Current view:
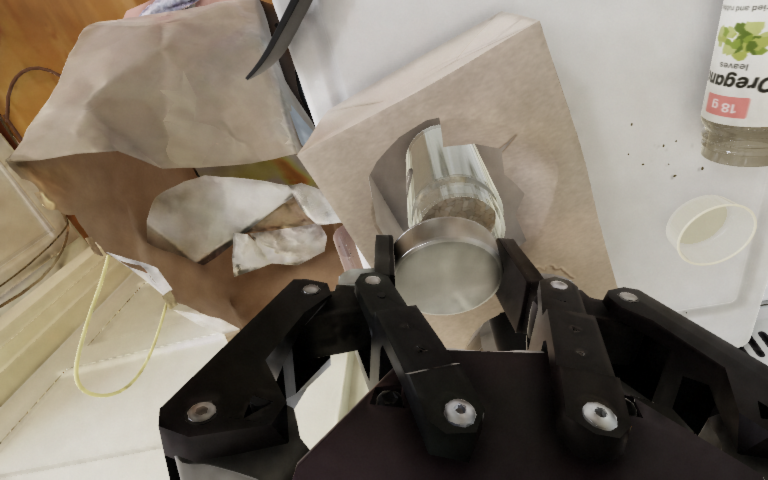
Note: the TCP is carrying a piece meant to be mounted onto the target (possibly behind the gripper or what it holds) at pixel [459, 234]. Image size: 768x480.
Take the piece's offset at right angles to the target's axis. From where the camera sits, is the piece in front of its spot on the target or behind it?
behind
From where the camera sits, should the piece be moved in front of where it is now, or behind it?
in front
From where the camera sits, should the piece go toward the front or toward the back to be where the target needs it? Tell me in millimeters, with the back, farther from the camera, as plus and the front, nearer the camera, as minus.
-4 mm
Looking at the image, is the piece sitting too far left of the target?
Yes
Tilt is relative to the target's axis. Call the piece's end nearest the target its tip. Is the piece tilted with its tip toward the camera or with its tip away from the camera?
It's tilted 9° with its tip toward the camera.
